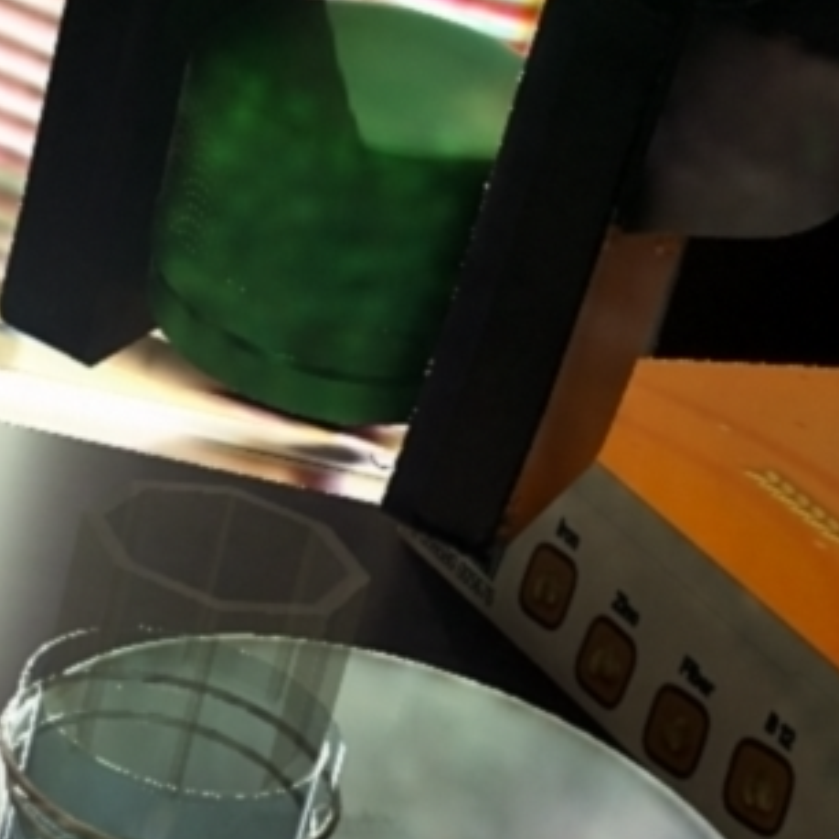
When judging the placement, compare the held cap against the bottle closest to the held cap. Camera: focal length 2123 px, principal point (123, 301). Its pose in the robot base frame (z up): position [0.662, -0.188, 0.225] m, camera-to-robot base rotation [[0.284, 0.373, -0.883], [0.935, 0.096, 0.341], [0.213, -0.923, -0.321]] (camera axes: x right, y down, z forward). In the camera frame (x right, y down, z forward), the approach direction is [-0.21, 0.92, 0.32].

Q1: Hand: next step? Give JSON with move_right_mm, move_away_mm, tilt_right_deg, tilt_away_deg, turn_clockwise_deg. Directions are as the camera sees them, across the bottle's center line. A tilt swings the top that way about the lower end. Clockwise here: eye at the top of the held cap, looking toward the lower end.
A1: {"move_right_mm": -2.8, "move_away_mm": -0.3, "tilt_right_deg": 1, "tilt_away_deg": 13, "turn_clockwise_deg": 0}

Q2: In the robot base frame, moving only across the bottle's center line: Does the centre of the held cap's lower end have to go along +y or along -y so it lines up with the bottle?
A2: -y

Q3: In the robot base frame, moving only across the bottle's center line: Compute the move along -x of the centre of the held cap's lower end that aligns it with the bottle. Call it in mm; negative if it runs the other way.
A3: 0.9

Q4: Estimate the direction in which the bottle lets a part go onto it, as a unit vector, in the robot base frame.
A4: [0.00, 0.00, -1.00]

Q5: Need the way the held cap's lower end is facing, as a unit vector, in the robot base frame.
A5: [-0.20, 0.11, -0.97]

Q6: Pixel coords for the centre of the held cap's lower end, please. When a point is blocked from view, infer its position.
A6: (327, 318)

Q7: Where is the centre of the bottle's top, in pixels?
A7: (226, 544)

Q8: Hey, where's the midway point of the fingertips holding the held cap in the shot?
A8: (292, 397)

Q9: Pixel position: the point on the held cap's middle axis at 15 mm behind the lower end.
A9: (375, 124)

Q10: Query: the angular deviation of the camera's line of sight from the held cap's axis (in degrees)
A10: 59.0°

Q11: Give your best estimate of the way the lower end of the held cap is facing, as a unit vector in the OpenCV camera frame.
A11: [-0.16, 0.84, 0.53]

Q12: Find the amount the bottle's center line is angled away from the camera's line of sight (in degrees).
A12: 65.6°

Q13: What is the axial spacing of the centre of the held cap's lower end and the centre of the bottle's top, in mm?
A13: 18.0 mm

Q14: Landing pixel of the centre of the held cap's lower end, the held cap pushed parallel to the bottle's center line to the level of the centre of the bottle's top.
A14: (265, 552)
